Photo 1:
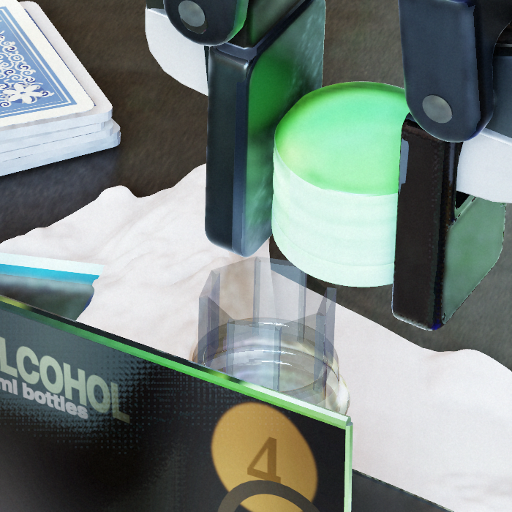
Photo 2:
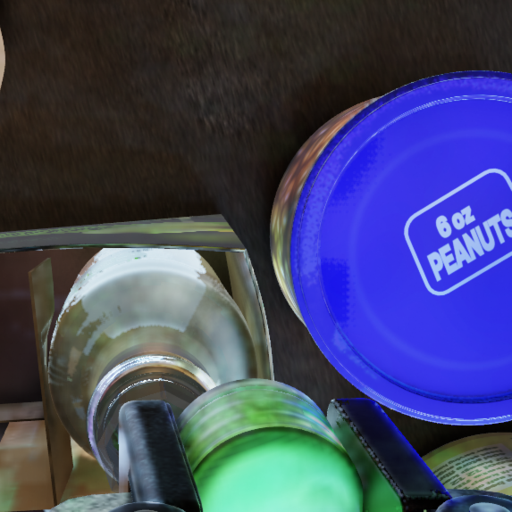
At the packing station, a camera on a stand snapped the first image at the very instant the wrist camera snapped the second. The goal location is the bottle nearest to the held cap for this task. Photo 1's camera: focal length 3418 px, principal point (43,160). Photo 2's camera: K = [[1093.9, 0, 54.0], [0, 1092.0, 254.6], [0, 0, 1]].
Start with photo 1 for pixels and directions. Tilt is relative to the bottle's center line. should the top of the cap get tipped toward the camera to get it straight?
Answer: no

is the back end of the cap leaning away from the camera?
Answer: no

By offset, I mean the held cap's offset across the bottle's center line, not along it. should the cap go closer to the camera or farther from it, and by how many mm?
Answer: farther from the camera, 3.4 mm

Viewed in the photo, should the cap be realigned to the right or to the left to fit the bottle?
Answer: Left

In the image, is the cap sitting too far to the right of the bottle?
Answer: Yes

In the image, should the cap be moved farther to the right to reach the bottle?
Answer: No
